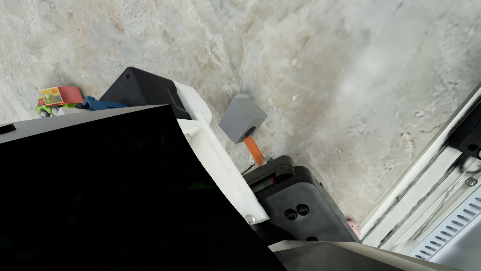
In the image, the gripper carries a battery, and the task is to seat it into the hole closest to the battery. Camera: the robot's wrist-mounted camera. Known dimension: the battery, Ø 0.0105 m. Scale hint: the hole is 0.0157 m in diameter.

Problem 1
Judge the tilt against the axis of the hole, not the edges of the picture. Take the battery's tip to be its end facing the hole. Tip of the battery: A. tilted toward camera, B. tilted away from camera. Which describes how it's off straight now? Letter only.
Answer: A

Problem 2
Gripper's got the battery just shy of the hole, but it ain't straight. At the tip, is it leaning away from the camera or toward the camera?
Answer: Toward

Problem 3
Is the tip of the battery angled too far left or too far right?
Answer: Too far right

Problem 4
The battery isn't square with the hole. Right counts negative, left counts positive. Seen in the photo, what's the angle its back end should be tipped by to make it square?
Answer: -12°

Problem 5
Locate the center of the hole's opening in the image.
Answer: x=250, y=131

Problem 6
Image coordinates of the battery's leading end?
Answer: x=246, y=137

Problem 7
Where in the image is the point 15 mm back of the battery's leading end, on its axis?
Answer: x=254, y=149

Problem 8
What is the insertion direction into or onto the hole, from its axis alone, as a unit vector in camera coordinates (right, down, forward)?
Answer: [-0.64, -0.69, 0.34]

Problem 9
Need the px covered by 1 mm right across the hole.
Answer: 0.9

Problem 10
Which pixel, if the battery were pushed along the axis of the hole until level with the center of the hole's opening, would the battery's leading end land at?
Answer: x=245, y=136

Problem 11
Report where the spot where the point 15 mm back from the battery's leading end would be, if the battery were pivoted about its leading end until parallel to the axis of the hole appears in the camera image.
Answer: x=256, y=147
